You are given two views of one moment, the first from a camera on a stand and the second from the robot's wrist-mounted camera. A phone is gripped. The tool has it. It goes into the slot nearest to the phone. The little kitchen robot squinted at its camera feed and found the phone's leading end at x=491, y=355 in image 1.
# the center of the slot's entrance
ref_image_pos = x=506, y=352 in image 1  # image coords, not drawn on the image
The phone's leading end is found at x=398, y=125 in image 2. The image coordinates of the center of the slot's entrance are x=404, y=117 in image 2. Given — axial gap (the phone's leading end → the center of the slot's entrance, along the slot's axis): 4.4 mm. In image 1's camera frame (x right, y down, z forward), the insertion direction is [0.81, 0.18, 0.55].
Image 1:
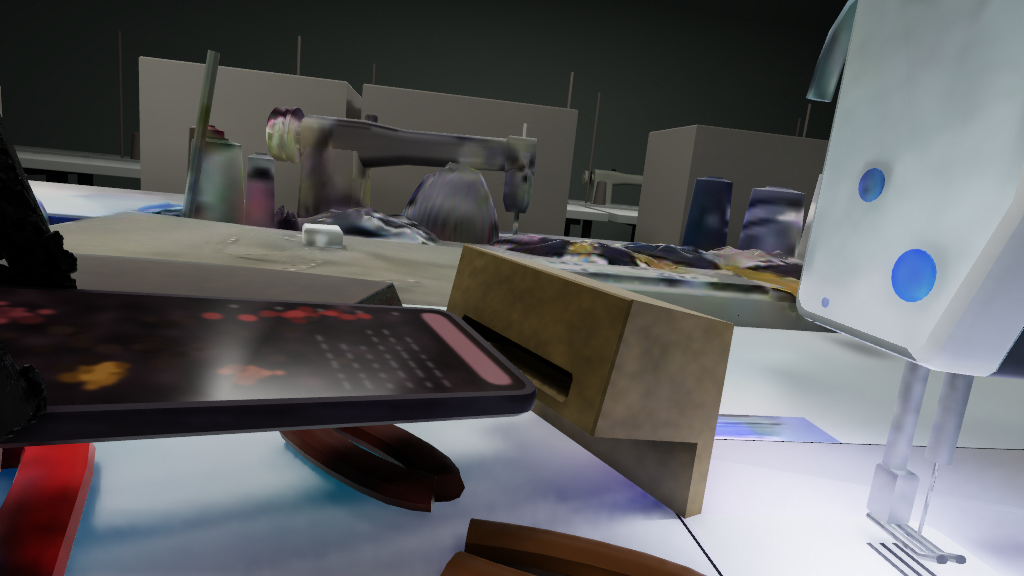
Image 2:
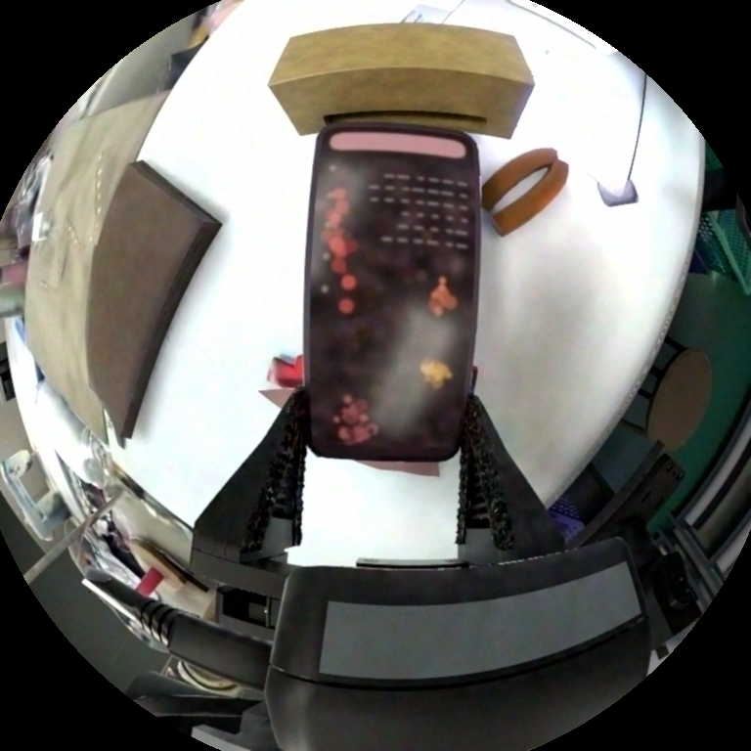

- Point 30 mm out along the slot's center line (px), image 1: x=434, y=341
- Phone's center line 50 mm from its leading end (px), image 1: x=358, y=354
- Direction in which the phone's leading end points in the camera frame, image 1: [0.84, 0.07, 0.54]
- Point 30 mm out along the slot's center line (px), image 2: x=402, y=161
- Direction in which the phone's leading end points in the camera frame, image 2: [0.04, -0.97, -0.25]
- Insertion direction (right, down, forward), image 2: [0.06, -0.99, -0.13]
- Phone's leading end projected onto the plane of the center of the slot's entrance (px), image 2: x=398, y=120
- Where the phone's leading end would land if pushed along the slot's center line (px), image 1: x=501, y=356

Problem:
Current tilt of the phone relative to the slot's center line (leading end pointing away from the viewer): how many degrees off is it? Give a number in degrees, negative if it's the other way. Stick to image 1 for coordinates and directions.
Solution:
-1.3

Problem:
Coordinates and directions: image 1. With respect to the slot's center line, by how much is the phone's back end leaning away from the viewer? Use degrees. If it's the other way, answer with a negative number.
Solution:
+1.3

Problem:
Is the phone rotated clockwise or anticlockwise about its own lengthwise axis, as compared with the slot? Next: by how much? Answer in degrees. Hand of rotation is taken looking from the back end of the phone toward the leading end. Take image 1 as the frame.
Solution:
Clockwise, 7.3°

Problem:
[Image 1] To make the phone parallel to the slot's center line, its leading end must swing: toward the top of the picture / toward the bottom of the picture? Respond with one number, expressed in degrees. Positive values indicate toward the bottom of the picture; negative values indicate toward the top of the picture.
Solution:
+6.6

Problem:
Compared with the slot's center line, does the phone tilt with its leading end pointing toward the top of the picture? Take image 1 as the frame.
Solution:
Yes

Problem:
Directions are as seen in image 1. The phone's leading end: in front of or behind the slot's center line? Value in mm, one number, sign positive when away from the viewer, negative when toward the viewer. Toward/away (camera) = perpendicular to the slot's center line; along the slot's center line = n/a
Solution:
+3.2
